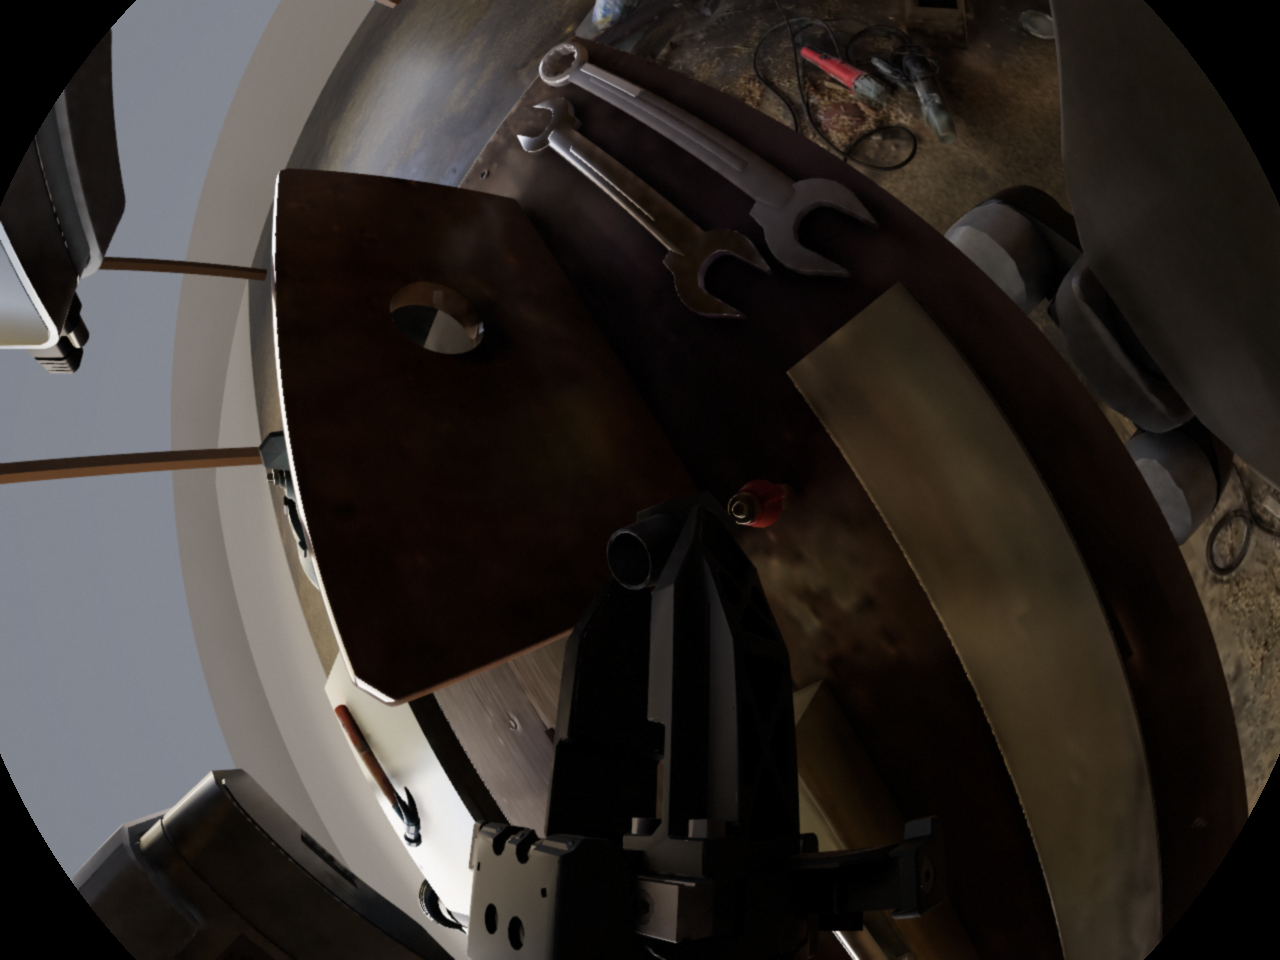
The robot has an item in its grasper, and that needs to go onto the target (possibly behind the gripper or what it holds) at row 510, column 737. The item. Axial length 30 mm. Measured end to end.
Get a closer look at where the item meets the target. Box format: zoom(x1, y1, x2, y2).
zoom(670, 460, 830, 620)
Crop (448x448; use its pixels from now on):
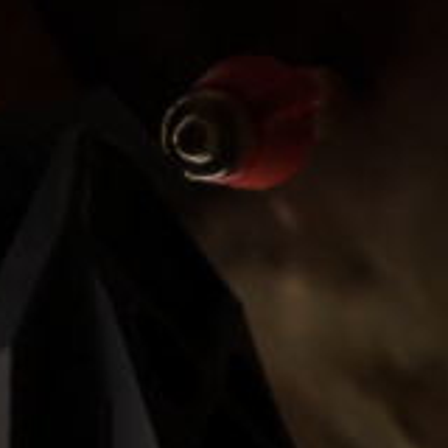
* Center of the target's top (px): (190, 140)
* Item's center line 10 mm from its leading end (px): (29, 229)
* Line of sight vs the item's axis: 36°
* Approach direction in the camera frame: [0.57, -0.06, 0.82]
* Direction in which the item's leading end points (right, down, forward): [0.66, -0.11, 0.74]
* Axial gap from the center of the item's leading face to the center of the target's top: 33.4 mm
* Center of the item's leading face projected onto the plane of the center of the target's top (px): (215, 162)
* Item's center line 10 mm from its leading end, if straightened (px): (39, 225)
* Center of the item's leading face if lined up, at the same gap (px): (59, 180)
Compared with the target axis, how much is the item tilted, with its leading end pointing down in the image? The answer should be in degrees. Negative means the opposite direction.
0
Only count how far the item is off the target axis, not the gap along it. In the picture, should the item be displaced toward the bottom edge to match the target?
No
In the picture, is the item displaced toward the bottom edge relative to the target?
Yes
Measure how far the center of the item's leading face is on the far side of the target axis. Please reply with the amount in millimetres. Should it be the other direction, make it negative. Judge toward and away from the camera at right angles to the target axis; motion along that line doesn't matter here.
-2.3
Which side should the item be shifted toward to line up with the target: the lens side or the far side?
the far side
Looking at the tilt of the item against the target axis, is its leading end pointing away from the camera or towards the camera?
Towards
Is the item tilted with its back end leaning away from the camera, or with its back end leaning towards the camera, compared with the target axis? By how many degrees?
Away, 7°
